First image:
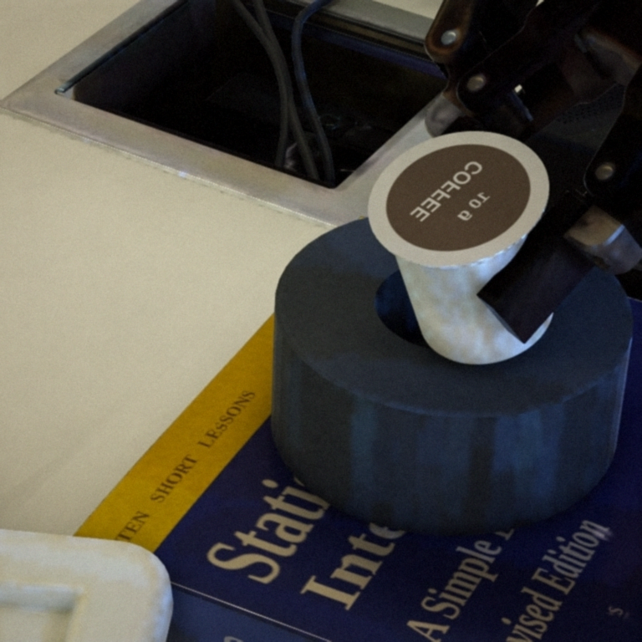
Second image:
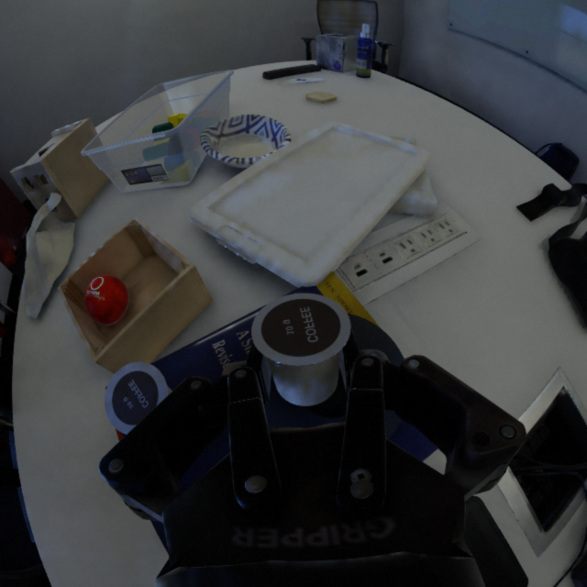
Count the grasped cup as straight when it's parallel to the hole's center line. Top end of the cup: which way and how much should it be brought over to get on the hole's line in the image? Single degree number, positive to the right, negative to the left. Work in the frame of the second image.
2°

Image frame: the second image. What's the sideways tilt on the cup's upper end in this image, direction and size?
Left, 2°

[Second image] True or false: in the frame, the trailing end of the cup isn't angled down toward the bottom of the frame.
True

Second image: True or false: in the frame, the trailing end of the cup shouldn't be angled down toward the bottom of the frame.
False

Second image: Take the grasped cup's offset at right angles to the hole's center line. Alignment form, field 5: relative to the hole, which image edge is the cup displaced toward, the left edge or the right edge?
Left edge
